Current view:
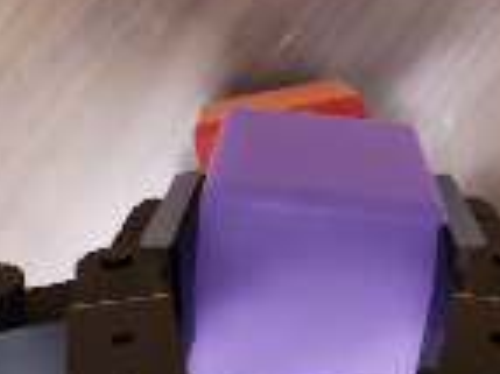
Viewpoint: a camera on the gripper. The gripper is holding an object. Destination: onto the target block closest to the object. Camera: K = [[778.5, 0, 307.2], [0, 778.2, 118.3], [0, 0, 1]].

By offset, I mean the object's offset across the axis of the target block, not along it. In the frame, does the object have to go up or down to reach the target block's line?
It has to go down in the frame.
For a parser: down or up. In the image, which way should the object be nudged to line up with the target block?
down
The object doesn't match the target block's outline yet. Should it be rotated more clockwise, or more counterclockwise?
It should be rotated more counterclockwise.
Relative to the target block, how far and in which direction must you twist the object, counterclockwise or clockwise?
Twist it 17.2° counterclockwise.
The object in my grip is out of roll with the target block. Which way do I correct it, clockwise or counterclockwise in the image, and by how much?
Counterclockwise, by 17.2°.
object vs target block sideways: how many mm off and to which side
3 mm, right
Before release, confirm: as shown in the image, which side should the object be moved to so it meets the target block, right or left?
Left
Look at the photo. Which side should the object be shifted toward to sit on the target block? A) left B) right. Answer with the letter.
A
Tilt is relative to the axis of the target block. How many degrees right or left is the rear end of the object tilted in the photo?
4.9° left.
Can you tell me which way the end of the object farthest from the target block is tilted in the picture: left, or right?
Left
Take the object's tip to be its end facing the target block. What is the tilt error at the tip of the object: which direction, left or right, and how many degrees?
Right, 4.9°
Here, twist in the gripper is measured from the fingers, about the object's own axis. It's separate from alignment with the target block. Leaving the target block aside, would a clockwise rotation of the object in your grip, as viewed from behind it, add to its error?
Yes
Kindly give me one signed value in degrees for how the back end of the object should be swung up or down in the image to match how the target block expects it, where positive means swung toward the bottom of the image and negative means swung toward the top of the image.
-12.2°
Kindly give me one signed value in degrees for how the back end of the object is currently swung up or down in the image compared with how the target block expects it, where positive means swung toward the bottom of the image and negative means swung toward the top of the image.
+12.2°
